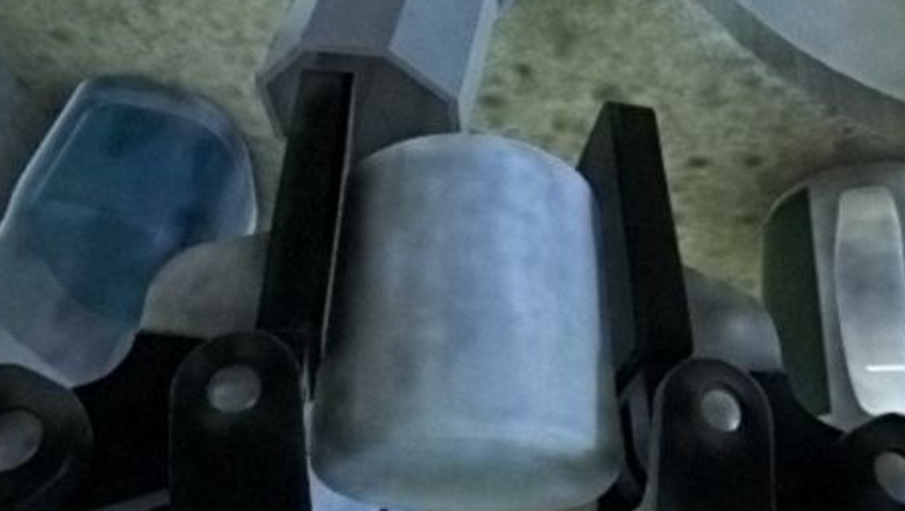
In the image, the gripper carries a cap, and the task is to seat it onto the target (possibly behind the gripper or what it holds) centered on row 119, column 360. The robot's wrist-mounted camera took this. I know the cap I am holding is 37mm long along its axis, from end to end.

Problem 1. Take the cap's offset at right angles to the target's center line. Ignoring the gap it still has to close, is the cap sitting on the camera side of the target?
No
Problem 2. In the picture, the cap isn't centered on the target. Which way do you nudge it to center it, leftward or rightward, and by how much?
Leftward, 17 mm
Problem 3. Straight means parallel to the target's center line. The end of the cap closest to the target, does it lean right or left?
It leans left.
